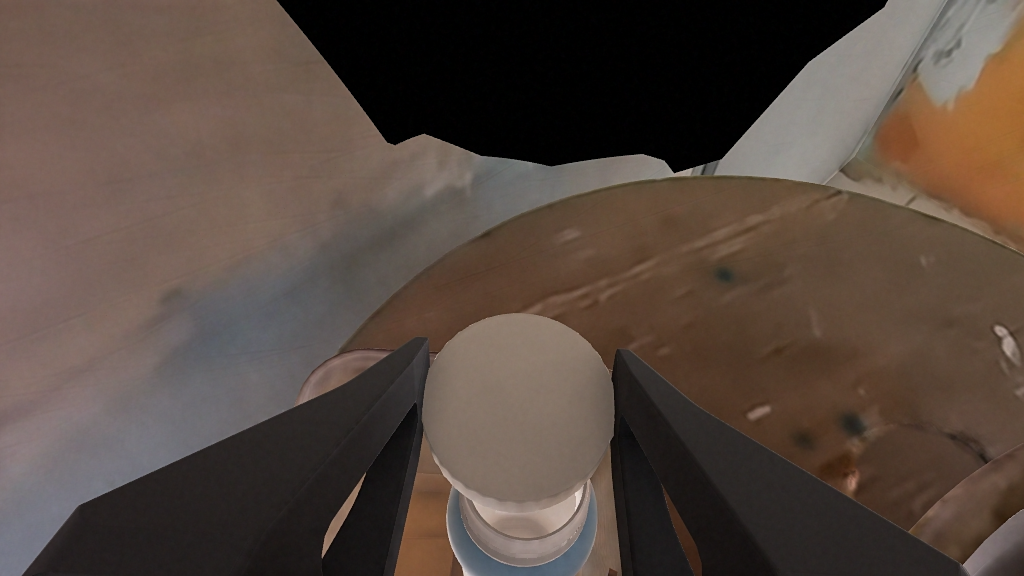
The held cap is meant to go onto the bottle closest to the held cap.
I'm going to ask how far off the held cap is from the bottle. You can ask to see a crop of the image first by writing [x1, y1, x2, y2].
[310, 276, 610, 576]
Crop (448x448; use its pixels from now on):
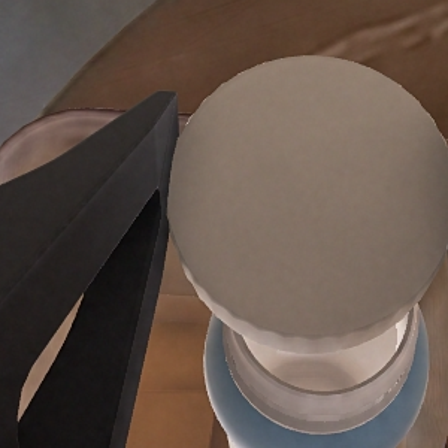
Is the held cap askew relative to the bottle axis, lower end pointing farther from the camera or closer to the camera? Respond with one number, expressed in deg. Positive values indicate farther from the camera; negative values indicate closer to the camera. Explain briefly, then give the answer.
If it were straight, the held cap would be seen about 22° from end-on
It's seen about 17° from end-on
Its upper end leans 22 - 17 = 5° closer to the camera, so its lower end points farther from the camera
Answer: 5
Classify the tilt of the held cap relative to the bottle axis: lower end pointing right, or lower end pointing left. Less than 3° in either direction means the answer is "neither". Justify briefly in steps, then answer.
Lower end at [309, 213]
10 mm back along its center line: [311, 192]
If it were straight, that would be at [311, 185]
The difference has a component of 0.6 px right
At about 7.01 px/mm, that's 0.6 / 7.01 = 0.1 mm
Its upper end leans asin(0.1 / 10) = 1° that way, so its lower end points left
Answer: neither
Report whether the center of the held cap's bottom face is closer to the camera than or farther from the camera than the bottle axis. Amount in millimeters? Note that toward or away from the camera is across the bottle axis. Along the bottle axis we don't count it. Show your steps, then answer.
Lower end at [309, 213], bottle at [322, 298]
Gap along the axis ≈ 34.4 mm
Pushed straight on, it lands at [305, 285]
Its miss has a component of 11.4 px farther from the camera
Scale that way ≈ 5.44 px/mm
Offset = 11.4 / 5.44 = 2.1 mm
Answer: Farther, 2.1 mm
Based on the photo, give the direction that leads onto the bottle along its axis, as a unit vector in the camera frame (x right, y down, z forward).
[-0.02, 0.57, 0.82]
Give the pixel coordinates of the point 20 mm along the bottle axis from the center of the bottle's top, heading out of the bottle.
[327, 261]
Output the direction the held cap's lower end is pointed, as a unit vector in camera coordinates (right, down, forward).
[-0.01, 0.48, 0.88]
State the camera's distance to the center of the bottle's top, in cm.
17.1 cm
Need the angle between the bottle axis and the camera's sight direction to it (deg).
17°
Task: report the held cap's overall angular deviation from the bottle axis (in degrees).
6°
